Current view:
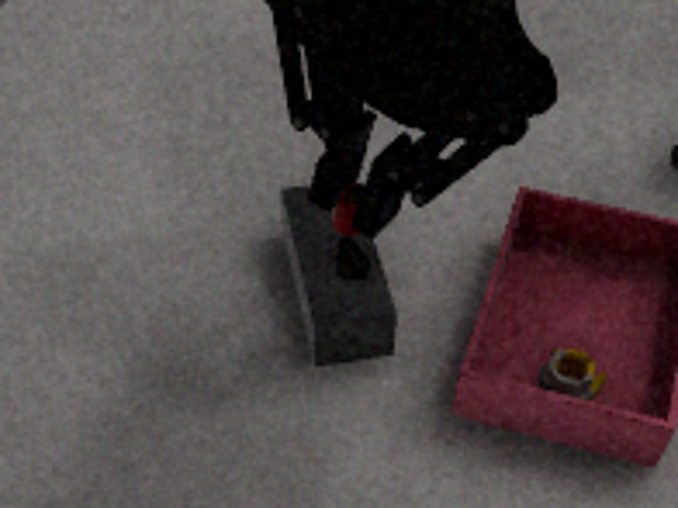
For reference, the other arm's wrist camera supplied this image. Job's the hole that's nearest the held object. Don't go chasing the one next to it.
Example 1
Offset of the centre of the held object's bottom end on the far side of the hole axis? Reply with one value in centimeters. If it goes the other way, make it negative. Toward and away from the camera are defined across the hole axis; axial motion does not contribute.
-0.25

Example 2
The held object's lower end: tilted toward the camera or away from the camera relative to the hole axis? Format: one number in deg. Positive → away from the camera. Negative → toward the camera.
6.1

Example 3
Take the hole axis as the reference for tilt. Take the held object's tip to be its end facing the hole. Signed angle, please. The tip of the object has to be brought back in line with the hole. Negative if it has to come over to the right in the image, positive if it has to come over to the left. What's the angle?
-8.4°

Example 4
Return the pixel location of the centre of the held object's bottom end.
(346, 212)

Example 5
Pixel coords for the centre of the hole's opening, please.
(350, 258)

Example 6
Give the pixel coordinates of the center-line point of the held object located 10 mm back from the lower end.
(350, 193)

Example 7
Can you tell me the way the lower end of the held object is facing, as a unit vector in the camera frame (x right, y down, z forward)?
[-0.13, 0.44, 0.89]

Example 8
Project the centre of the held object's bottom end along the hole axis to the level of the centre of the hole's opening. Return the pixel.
(344, 262)

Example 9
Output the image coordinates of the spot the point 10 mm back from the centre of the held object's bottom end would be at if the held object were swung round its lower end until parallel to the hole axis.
(346, 190)
